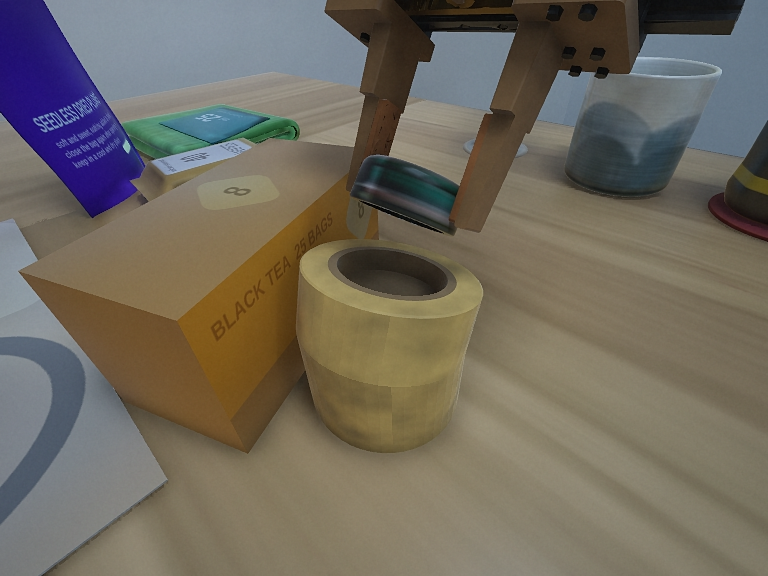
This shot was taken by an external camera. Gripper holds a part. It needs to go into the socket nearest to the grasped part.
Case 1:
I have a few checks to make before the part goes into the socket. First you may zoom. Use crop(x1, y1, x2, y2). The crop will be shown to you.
crop(310, 170, 490, 350)
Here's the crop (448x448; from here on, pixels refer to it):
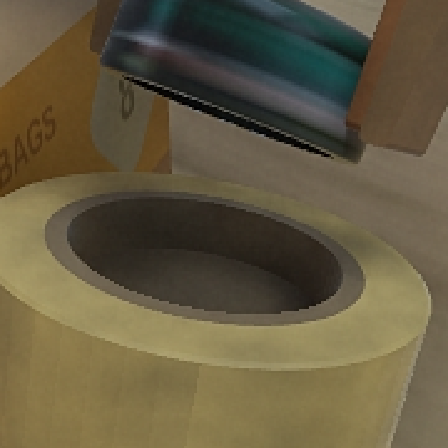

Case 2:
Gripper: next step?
Tilt the part's rear end 11.0° left and 16.5° toward the camera, pivoting on its leading end. Then push it straight in.
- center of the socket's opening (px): [205, 248]
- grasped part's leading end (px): [227, 117]
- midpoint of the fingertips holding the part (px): [246, 94]
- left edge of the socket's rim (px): [69, 224]
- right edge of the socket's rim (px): [343, 272]
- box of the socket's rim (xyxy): [66, 197, 343, 313]
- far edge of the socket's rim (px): [214, 202]
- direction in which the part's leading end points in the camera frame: [-0.36, 0.92, 0.15]
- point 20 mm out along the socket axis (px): [227, 125]
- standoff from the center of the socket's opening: 21.0 mm
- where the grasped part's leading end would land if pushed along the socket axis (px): [204, 246]
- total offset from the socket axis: 0.8 mm
